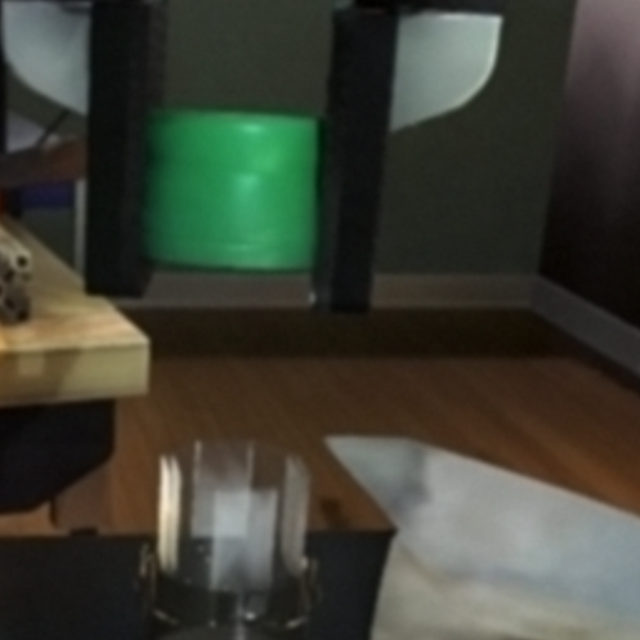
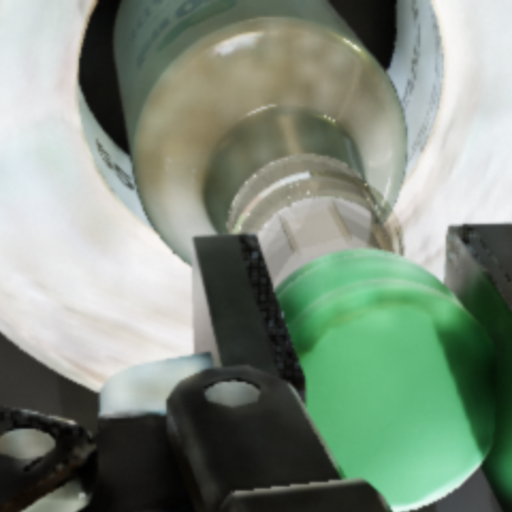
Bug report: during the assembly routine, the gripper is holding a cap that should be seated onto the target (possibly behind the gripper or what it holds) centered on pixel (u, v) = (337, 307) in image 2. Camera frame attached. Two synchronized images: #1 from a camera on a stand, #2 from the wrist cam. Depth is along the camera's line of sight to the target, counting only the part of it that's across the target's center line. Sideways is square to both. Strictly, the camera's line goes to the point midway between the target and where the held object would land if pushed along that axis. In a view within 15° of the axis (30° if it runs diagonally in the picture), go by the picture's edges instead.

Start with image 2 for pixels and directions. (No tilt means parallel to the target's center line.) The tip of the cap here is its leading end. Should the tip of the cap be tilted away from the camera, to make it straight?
No
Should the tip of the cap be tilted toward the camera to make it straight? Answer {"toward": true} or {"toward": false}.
{"toward": true}
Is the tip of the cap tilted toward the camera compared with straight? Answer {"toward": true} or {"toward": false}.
{"toward": false}
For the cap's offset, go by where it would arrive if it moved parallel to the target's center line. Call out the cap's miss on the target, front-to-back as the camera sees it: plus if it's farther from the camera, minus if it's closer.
-6.6 mm
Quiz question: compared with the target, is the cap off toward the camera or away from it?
Toward it
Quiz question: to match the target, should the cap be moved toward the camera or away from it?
Away from it
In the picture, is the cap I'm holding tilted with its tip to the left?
Yes
